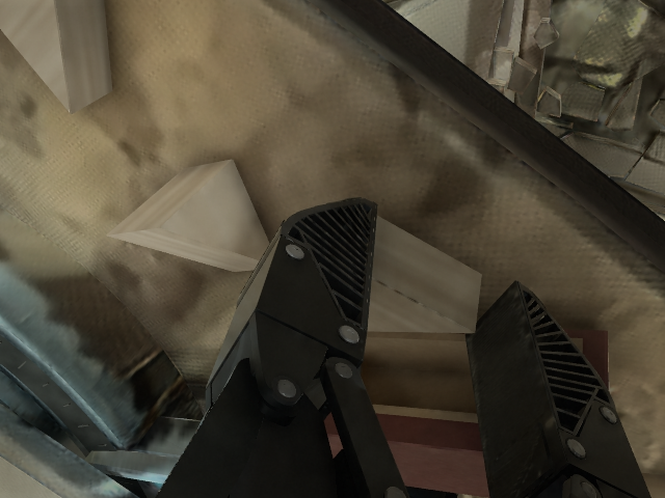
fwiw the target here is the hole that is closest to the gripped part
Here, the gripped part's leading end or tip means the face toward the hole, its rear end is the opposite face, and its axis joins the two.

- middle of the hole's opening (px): (437, 373)
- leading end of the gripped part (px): (371, 302)
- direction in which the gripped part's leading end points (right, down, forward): [0.30, 0.70, 0.65]
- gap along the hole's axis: 27 mm
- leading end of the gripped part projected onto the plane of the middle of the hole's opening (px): (391, 348)
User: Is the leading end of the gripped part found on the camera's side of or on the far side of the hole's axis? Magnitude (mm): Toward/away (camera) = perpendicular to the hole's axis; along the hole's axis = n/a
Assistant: far side, 17 mm
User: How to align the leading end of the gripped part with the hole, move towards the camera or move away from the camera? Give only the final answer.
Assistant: towards
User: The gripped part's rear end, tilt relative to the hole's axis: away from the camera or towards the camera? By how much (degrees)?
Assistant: away, 1.5°
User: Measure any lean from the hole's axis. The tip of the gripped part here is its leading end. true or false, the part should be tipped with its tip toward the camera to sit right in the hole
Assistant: false
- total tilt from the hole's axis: 2.2°
